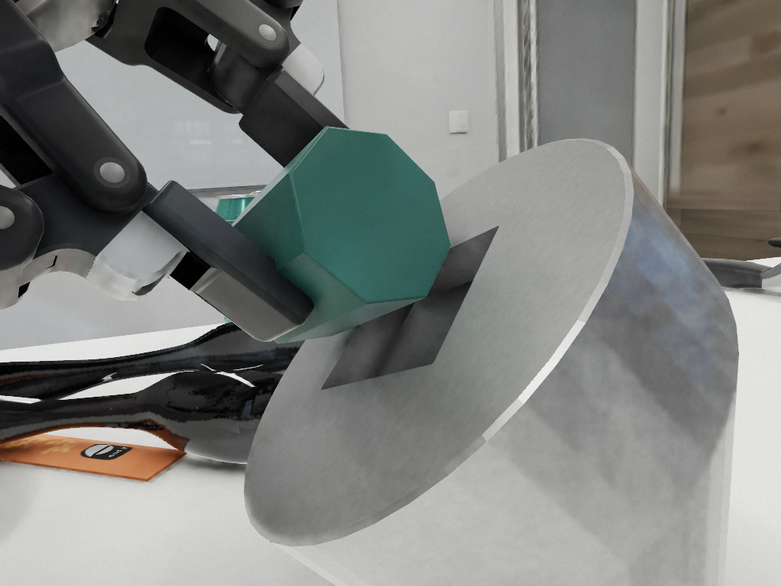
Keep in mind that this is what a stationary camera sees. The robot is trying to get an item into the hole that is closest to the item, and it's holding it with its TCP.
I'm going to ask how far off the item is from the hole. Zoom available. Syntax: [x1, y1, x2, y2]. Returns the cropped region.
[230, 140, 570, 480]
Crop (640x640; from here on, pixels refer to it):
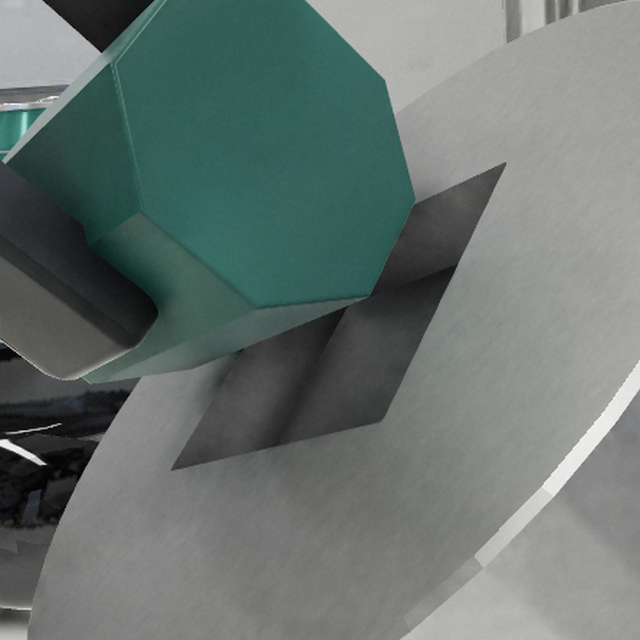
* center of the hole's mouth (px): [331, 322]
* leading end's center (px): [294, 291]
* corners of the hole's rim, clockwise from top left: [298, 258], [508, 160], [382, 421], [169, 471]
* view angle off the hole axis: 69.1 deg
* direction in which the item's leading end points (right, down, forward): [0.71, 0.62, 0.32]
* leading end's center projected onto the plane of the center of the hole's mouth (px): [307, 304]

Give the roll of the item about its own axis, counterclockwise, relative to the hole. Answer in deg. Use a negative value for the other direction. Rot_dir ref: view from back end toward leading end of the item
0.5

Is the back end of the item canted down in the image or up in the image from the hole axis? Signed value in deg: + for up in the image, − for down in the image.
-1.9

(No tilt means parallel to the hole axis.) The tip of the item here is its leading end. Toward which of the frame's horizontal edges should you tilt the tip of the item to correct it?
Toward the bottom edge

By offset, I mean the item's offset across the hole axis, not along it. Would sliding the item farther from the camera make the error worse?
Yes

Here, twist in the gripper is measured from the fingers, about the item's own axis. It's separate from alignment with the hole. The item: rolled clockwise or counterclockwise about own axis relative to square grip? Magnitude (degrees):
1.1 deg counterclockwise

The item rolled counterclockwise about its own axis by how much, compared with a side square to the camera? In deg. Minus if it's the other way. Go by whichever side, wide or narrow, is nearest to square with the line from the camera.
35.3
